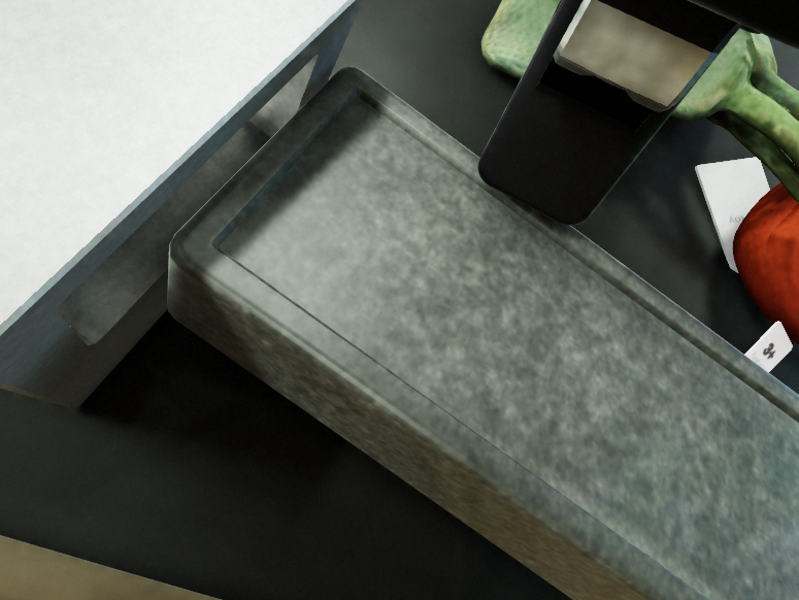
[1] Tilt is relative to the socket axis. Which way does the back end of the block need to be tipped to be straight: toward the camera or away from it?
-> The back end needs to be tipped away from the camera.

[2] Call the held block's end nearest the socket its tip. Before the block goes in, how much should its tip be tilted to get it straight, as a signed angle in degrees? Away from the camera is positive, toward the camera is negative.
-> -2°

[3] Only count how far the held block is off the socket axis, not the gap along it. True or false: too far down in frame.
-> False

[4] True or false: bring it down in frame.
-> True

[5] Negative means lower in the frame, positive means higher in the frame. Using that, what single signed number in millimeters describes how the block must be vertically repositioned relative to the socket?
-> -8 mm

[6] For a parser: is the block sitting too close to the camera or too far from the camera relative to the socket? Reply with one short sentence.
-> It is too far from the camera.

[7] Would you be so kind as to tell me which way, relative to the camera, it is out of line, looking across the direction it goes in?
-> Away from the camera

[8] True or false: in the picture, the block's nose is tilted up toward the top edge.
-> False

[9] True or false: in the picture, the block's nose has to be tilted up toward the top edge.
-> True
